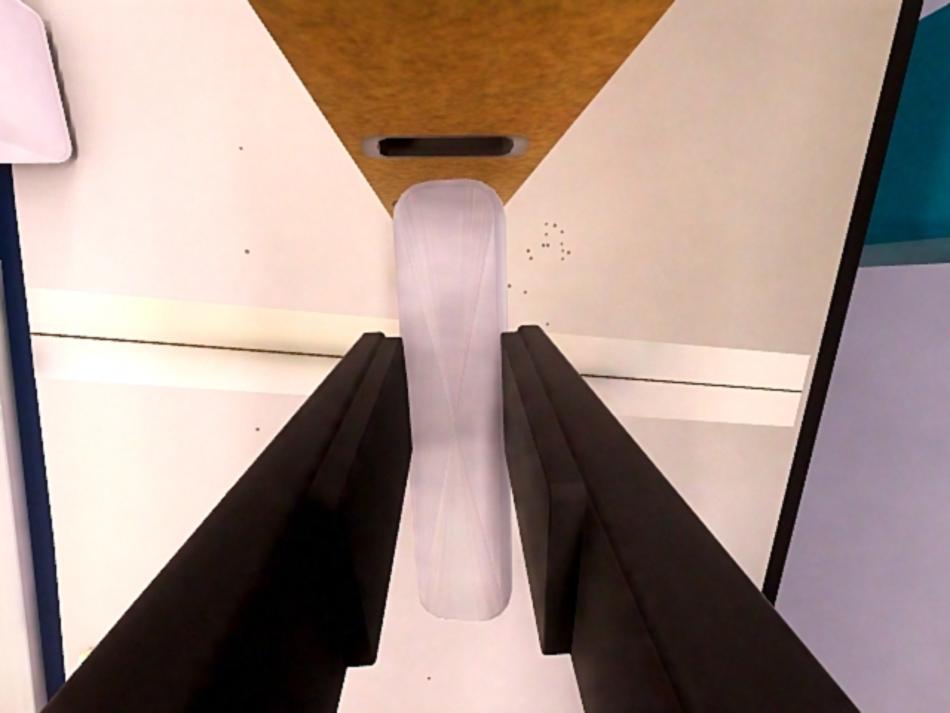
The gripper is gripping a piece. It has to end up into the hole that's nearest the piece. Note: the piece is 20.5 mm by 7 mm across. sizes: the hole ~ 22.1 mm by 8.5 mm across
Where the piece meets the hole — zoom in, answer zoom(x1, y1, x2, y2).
zoom(80, 60, 550, 530)
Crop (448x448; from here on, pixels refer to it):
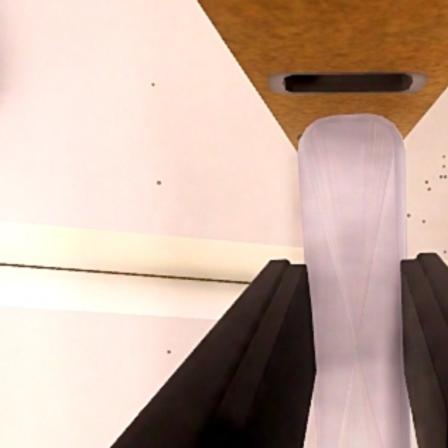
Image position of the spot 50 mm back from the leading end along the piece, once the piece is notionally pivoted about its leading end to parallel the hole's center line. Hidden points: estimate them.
(362, 368)
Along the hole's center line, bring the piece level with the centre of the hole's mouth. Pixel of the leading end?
(348, 93)
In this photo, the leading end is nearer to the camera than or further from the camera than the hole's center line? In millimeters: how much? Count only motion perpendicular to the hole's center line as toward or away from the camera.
Further, 5 mm
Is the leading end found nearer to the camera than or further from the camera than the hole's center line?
Further
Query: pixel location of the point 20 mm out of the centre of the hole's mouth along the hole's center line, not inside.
(354, 203)
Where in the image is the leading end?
(349, 115)
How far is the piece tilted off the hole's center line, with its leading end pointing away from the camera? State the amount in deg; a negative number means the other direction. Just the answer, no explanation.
0
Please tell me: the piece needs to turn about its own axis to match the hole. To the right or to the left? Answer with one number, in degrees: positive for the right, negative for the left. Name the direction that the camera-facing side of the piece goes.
11
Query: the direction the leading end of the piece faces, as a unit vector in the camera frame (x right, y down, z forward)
[-0.03, -0.98, -0.17]
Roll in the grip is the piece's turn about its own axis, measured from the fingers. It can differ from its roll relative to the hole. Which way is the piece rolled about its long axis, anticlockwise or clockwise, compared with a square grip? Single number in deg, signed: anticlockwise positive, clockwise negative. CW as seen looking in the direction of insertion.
7
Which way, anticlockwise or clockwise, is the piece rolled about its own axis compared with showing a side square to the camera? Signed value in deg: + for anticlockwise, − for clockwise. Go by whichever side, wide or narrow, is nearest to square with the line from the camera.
8
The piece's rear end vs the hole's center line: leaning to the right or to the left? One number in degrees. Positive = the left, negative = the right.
0
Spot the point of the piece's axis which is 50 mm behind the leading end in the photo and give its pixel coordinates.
(360, 369)
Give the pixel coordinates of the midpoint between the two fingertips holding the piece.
(356, 312)
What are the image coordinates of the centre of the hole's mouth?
(348, 83)
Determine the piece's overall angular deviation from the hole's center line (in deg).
1°
